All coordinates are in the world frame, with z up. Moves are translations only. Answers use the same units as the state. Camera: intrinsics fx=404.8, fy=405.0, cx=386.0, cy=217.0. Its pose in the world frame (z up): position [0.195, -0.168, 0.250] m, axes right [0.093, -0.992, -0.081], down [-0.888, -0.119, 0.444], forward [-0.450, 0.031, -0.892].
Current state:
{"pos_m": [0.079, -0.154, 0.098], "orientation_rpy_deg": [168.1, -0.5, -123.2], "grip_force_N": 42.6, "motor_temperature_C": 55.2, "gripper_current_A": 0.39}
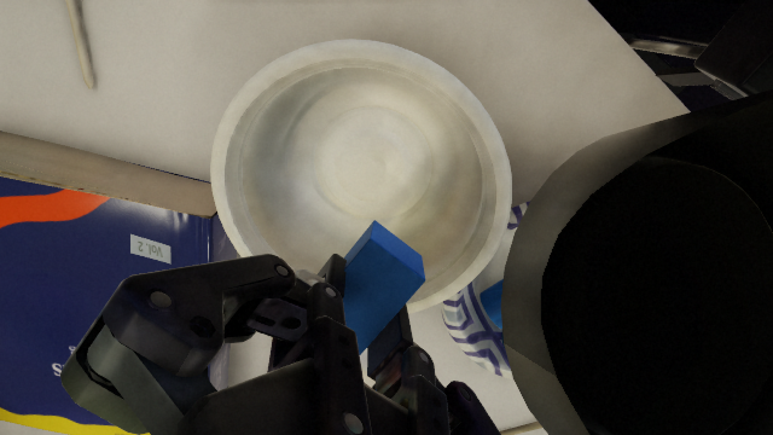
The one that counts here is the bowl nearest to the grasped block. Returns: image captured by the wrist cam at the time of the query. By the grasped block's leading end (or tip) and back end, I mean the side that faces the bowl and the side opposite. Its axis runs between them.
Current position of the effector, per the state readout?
[0.079, -0.154, 0.098]
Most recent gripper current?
0.39 A
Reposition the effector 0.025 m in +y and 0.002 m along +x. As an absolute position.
[0.081, -0.129, 0.098]
